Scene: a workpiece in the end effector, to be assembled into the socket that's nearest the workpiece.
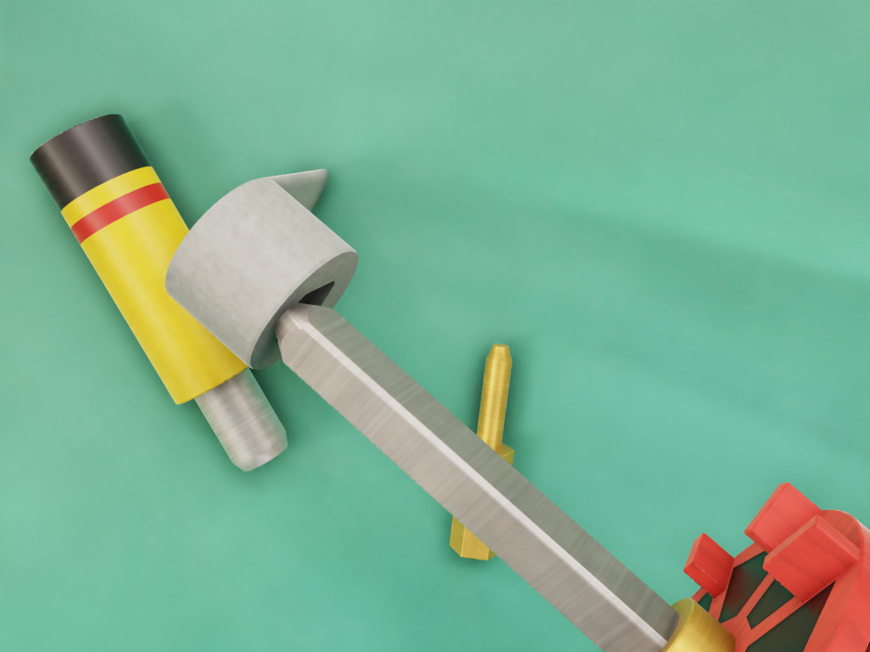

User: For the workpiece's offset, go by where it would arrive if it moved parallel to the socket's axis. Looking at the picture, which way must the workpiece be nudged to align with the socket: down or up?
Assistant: Up
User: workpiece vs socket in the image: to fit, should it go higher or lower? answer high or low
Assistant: high
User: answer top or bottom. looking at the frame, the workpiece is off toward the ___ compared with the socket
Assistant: bottom
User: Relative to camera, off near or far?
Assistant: Near
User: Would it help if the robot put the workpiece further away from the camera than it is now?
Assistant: Yes
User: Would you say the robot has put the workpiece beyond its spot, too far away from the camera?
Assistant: No
